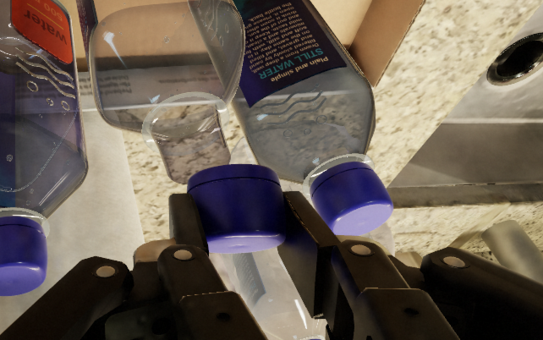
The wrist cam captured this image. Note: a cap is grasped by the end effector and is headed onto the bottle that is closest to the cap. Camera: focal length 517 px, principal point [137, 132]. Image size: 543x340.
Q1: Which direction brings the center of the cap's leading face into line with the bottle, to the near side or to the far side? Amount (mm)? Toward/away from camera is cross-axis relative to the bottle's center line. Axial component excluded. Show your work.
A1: Leading end at [231, 178], bottle at [198, 164]
Gap along the axis ≈ 11.9 mm
Pushed straight on, it lands at [221, 150]
Its miss has a component of 5.6 px to the near side
Scale that way ≈ 1.74 px/mm
Offset = 5.6 / 1.74 = 3.2 mm
Answer: far side, 3.2 mm
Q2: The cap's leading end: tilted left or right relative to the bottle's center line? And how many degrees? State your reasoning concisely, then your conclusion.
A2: Leading end at [231, 178]
20 mm back along its center line: [238, 239]
If it were straight, that would be at [251, 231]
The difference has a component of 15.8 px left
At about 3.31 px/mm, that's 15.8 / 3.31 = 4.8 mm
Its back end leans asin(4.8 / 20) = 14° that way, so its leading end points right
Answer: right, 14°
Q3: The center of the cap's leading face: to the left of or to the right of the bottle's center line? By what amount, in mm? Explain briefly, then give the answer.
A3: Leading end at [231, 178], bottle at [198, 164]
Gap along the axis ≈ 11.9 mm
Pushed straight on, it lands at [221, 150]
Its miss has a component of 26.1 px right
Scale that way ≈ 2.93 px/mm
Offset = 26.1 / 2.93 = 8.9 mm
Answer: right, 8.9 mm
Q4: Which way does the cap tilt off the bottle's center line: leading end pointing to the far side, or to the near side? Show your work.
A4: If it were straight, the cap would be seen about 56° from end-on
It's seen about 72° from end-on
Its back end leans 72 - 56 = 16° to the far side, so its leading end points to the near side
Answer: near side
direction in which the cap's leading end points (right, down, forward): [-0.02, -0.92, 0.40]
